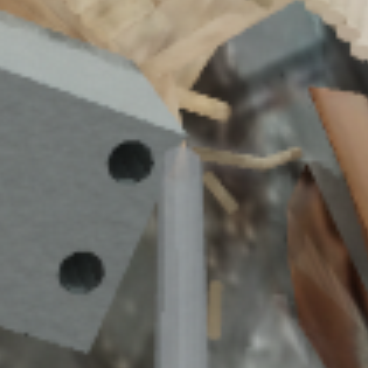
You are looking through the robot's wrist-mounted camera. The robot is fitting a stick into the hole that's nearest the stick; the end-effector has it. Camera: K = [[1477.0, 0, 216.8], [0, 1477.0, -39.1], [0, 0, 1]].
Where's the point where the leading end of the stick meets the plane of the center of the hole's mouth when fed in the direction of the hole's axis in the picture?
x=168, y=147

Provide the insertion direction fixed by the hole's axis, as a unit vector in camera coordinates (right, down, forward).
[-0.25, -0.21, 0.94]

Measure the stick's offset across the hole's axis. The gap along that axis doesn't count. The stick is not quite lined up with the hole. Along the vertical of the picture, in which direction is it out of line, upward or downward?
Upward

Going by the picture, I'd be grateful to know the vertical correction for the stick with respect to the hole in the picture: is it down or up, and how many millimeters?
Down, 2.1 mm

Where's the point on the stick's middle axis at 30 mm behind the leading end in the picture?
x=181, y=284

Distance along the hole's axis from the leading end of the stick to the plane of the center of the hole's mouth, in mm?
8.3 mm

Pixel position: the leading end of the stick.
x=180, y=164

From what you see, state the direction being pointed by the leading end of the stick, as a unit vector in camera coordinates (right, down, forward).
[-0.03, -0.46, 0.89]

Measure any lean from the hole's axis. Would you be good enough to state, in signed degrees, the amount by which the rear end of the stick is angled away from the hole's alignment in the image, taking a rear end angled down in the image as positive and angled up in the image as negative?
+15°

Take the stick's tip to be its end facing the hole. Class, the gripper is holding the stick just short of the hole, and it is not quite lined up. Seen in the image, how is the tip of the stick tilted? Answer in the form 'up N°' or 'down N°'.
up 15°

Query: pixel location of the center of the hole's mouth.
x=130, y=162

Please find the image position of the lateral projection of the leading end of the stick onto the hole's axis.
x=140, y=180
